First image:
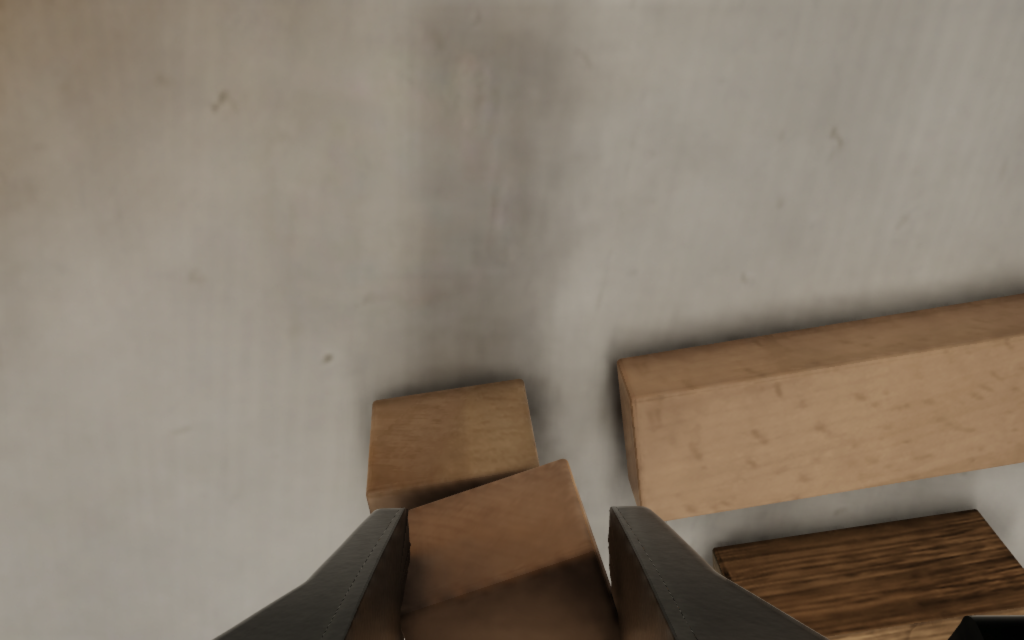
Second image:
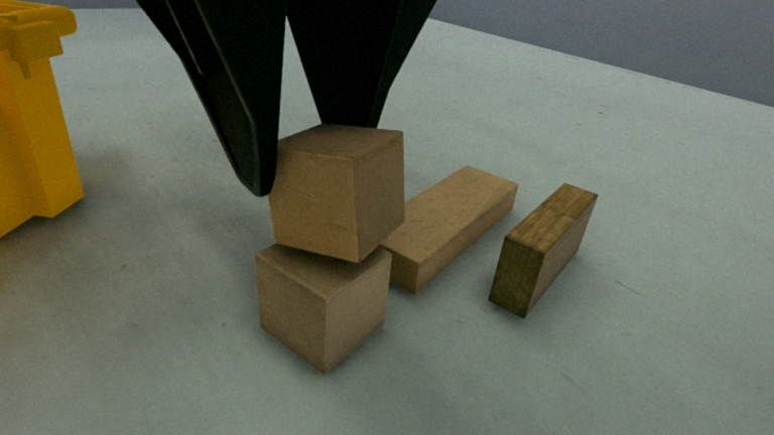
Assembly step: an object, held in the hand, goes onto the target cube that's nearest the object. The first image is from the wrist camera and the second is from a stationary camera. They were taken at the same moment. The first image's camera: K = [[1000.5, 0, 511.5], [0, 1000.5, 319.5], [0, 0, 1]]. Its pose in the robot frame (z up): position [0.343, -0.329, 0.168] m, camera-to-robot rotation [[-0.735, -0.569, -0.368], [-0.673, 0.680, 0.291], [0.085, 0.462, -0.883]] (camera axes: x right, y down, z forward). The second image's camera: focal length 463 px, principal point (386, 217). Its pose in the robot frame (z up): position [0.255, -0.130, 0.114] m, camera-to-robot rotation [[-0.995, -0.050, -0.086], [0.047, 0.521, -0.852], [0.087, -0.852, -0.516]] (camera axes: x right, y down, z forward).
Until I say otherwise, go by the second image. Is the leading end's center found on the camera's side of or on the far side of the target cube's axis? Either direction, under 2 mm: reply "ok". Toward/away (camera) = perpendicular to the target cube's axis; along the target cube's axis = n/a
Far side

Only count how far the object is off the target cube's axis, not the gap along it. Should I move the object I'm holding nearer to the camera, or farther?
I should move it nearer.

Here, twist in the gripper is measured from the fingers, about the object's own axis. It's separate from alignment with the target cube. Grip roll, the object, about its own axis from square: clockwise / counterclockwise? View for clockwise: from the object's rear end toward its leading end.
Counterclockwise

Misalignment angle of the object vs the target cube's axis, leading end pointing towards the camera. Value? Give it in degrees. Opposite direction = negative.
7

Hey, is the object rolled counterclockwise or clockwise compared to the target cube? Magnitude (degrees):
10 degrees counterclockwise

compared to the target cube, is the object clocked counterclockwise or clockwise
counterclockwise

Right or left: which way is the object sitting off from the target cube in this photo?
right

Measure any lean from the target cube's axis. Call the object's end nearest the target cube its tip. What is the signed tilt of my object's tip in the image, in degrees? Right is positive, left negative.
6°

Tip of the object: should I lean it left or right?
Left.
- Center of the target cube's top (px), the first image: (465, 548)
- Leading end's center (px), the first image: (509, 556)
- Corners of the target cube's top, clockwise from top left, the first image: (363, 493), (541, 467), (558, 599), (395, 624)
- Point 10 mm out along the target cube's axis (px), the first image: (467, 588)
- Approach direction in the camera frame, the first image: [-0.08, -0.46, 0.88]
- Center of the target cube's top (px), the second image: (325, 252)
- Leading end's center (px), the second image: (342, 232)
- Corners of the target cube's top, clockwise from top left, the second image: (252, 253), (324, 216), (394, 252), (325, 300)
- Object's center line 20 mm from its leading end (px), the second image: (337, 171)
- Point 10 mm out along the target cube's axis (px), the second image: (325, 225)
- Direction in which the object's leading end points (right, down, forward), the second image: [0.03, 0.91, 0.41]
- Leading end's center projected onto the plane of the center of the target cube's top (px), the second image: (341, 242)
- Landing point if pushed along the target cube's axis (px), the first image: (507, 541)
